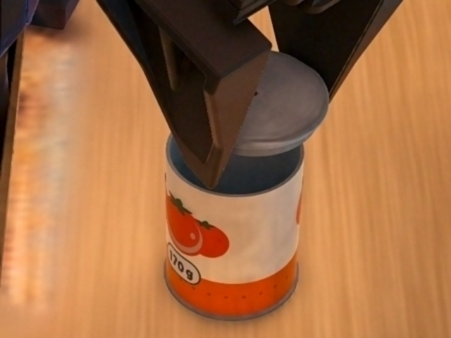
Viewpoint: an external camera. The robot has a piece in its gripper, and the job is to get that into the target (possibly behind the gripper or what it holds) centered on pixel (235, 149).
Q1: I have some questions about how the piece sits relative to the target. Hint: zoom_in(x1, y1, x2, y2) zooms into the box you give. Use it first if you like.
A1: zoom_in(110, 10, 380, 280)
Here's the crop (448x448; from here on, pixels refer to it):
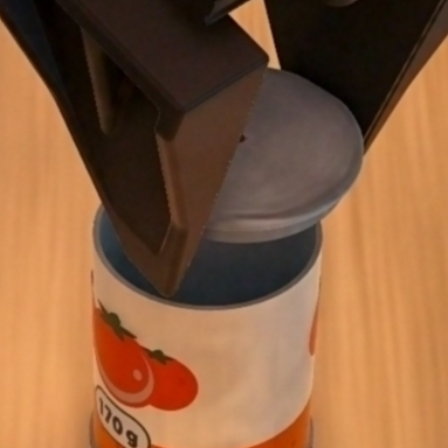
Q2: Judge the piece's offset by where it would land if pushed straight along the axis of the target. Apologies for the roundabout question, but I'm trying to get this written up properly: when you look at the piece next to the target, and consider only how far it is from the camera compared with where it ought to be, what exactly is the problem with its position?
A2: It's too close to the camera
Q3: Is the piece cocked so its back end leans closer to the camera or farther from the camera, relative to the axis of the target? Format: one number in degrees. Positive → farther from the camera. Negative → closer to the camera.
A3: -0.2
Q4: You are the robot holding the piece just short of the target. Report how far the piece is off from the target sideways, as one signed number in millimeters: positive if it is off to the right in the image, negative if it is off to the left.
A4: +5.4 mm
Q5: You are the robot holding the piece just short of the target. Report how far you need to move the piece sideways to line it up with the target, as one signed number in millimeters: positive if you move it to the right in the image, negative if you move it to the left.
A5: -5.4 mm
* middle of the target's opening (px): (207, 231)
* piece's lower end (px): (238, 169)
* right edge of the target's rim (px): (317, 235)
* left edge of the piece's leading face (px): (127, 166)
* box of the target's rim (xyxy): [98, 161, 316, 306]
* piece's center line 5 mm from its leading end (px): (238, 149)
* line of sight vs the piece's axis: 49.1°
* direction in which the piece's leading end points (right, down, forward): [-0.01, 0.73, 0.68]
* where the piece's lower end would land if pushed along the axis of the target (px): (234, 251)
